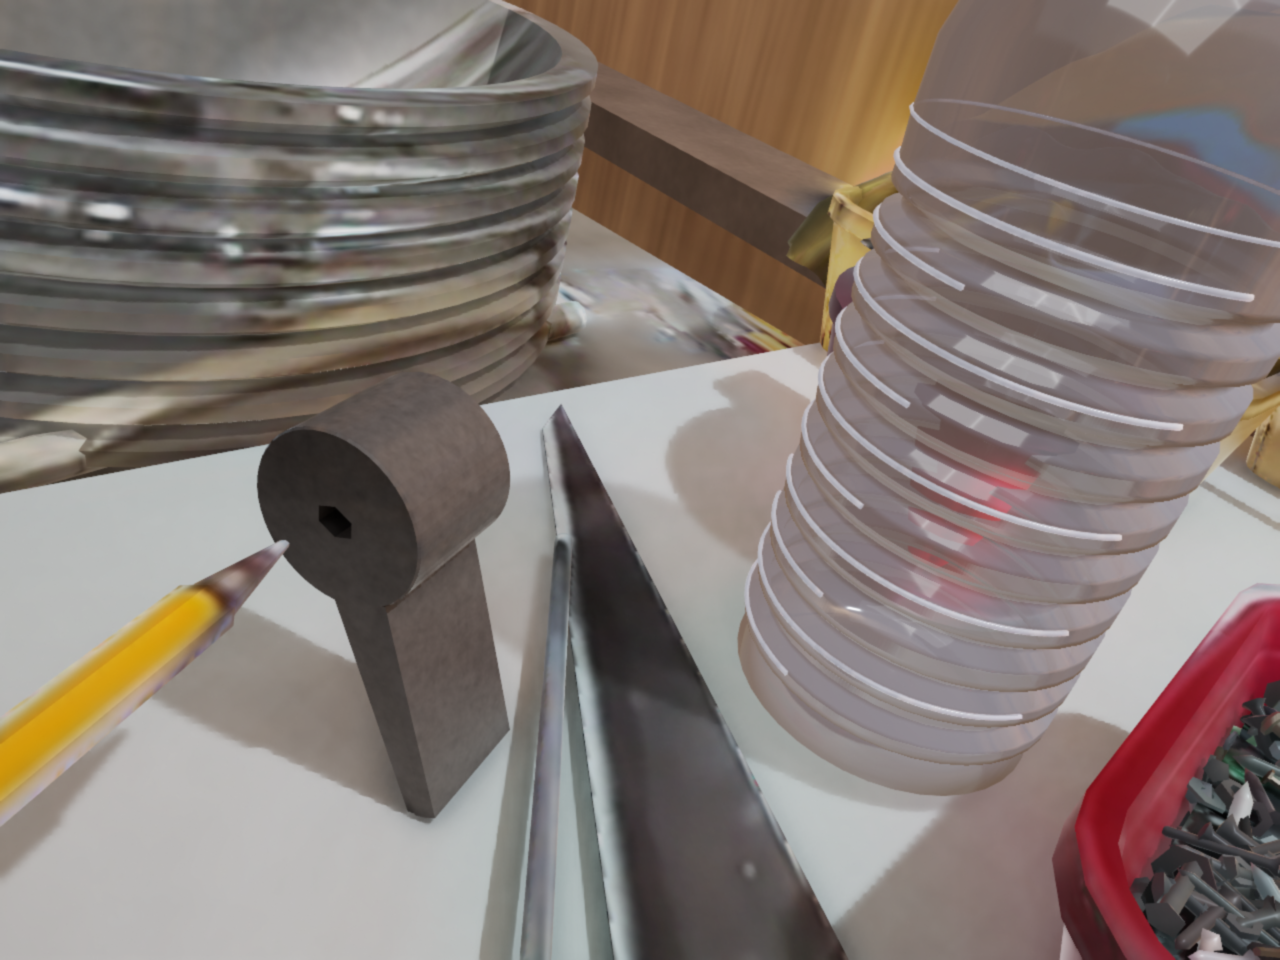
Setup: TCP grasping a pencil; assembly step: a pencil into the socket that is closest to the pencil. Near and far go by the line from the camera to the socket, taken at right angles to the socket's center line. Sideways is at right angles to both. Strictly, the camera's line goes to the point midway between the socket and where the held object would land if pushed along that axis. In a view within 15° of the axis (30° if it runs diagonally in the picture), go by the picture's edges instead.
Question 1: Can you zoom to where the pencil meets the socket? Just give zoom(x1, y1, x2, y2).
zoom(100, 390, 380, 670)
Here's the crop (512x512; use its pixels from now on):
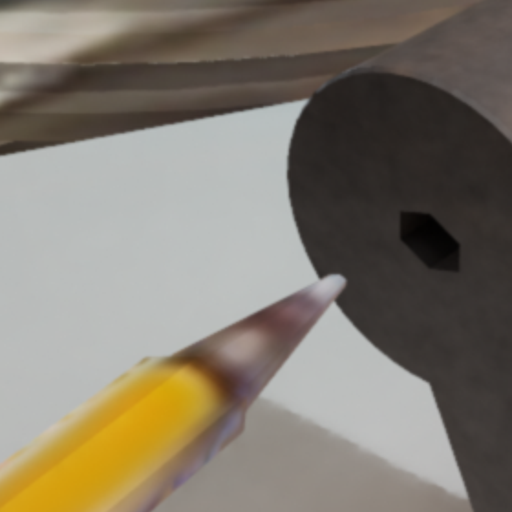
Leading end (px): (338, 280)
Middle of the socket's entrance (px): (429, 241)
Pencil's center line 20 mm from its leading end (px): (221, 372)
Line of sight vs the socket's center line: 51 degrees
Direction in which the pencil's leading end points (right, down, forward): [0.20, -0.37, 0.91]
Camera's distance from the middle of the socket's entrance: 19.7 cm
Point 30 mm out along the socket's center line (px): (211, 386)
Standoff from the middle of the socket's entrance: 10.7 mm
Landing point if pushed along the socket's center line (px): (409, 233)

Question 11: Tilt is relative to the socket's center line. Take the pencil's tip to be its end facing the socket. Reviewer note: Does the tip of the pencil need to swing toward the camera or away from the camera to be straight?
The tip needs to swing 13° toward the camera.

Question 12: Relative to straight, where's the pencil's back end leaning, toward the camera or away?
It's leaning toward the camera.

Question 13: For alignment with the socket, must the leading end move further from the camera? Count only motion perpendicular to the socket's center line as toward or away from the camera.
No

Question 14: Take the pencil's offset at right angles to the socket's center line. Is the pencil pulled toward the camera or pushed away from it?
pushed
